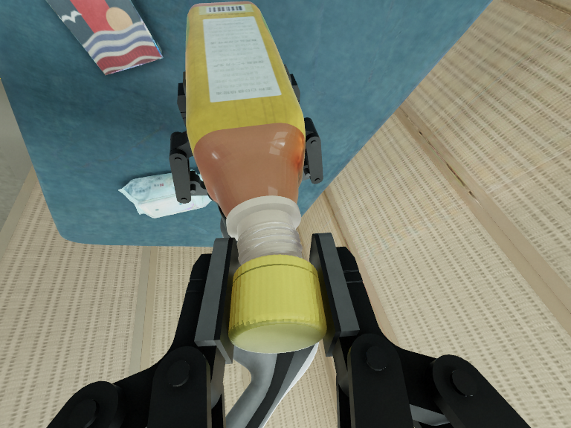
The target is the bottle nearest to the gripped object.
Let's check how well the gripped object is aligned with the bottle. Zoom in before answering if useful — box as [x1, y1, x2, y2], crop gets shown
[170, 190, 360, 380]
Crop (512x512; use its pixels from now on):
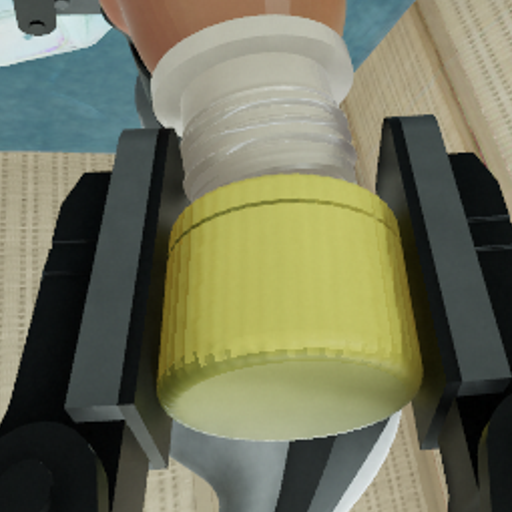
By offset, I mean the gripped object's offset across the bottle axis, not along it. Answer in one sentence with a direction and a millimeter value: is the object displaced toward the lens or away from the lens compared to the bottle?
It is displaced 6 mm toward the lens.
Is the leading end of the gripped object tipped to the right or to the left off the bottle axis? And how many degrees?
Right, 8°
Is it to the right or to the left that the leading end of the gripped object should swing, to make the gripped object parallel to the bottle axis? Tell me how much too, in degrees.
Left, 8°
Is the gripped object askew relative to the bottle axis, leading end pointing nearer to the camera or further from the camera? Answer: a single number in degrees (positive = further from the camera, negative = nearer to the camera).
12
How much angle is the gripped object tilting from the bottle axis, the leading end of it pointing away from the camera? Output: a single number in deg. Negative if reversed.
12
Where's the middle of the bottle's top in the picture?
(276, 201)
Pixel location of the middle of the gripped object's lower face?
(285, 236)
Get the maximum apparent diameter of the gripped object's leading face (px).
227 px
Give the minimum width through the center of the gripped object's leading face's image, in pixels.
119 px
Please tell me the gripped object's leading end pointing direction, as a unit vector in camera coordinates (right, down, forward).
[-0.07, -0.71, 0.70]
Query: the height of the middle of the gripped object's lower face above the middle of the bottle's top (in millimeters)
8 mm
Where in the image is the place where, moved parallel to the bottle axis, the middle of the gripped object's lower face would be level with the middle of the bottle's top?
(274, 186)
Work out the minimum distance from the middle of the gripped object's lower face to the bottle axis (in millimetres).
6 mm
